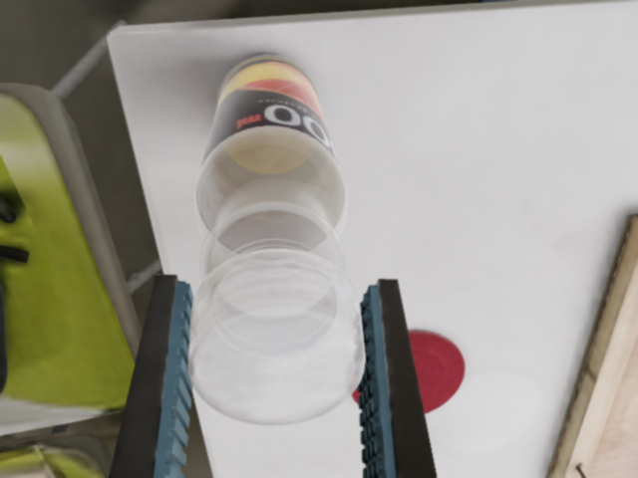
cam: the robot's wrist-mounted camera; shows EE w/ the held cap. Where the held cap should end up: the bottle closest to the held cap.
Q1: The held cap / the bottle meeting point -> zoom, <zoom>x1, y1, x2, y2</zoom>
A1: <zoom>160, 200, 400, 440</zoom>
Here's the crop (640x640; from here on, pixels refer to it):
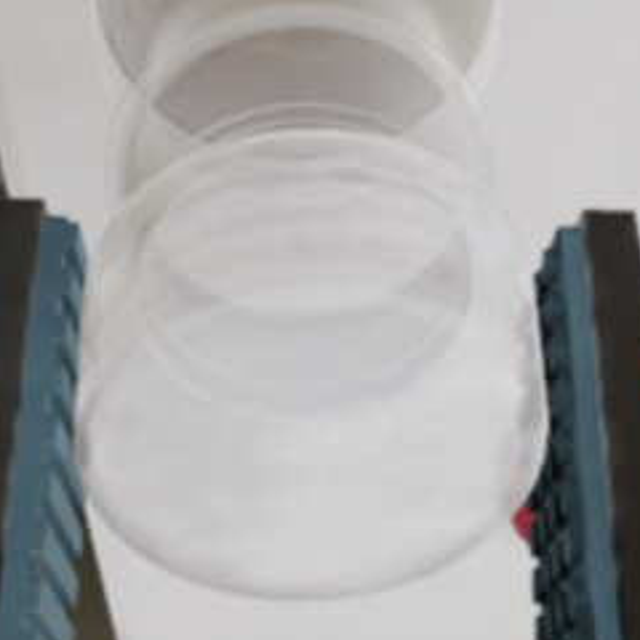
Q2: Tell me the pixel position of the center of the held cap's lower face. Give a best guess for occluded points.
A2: x=310, y=298
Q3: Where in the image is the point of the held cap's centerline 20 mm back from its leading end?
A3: x=315, y=462
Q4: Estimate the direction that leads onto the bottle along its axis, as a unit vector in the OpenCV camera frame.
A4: [-0.08, -0.50, 0.86]
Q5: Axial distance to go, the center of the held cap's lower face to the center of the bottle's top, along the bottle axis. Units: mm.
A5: 3.7 mm
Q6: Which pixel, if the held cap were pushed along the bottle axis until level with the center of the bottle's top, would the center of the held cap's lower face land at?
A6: x=310, y=275
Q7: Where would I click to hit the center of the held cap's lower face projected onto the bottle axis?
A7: x=306, y=293
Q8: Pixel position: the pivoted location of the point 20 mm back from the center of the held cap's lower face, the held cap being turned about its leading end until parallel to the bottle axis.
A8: x=313, y=447
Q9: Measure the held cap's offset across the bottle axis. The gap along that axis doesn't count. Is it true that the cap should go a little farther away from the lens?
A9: No
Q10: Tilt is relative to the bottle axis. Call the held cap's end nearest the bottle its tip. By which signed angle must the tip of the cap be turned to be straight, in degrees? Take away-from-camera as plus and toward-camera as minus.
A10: +5°
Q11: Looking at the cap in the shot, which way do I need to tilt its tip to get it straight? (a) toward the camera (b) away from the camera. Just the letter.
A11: b
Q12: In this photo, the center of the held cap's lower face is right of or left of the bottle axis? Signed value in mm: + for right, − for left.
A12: 0.4
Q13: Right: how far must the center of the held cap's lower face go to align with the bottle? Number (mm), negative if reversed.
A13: -0.4
